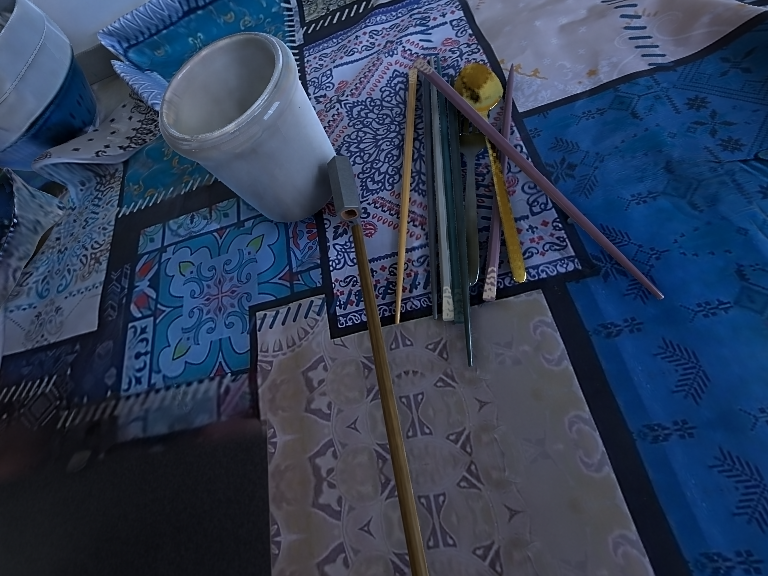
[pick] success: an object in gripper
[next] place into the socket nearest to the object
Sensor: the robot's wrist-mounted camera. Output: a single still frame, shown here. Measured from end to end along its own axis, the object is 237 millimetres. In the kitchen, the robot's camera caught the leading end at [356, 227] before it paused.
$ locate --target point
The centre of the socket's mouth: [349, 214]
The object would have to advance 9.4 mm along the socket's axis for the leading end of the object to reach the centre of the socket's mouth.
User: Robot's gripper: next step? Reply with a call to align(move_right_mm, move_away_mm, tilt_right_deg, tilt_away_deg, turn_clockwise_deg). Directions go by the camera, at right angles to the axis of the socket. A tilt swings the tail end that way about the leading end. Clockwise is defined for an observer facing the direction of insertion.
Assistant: align(-2.7, -3.5, 1, 11, 0)
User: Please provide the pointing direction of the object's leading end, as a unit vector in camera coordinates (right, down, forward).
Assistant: [-0.18, -0.84, 0.52]
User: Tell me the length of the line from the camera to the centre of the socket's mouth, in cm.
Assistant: 20.7 cm
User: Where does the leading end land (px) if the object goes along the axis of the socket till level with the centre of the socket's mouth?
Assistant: [354, 216]
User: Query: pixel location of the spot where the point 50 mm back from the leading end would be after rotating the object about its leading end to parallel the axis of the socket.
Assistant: [370, 293]
